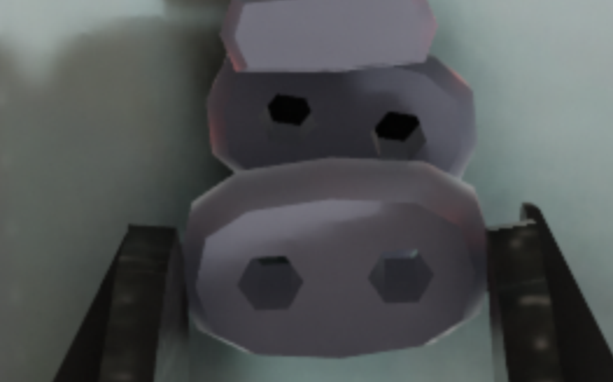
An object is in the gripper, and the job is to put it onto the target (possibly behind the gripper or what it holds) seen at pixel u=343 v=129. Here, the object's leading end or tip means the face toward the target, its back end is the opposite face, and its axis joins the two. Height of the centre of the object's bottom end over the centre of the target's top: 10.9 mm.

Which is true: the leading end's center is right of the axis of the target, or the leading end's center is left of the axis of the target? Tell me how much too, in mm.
left, 0.6 mm
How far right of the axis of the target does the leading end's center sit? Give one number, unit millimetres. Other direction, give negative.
-0.6
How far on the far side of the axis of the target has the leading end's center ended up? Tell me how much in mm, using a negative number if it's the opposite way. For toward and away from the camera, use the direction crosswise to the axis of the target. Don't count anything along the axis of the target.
+5.3
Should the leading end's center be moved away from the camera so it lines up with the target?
no
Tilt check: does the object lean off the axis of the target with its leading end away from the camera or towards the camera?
towards
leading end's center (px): [337, 236]
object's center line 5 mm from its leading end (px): [336, 266]
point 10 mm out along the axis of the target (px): [344, 162]
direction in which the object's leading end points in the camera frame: [-0.04, -0.26, 0.96]
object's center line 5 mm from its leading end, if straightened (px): [337, 258]
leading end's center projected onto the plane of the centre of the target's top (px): [337, 194]
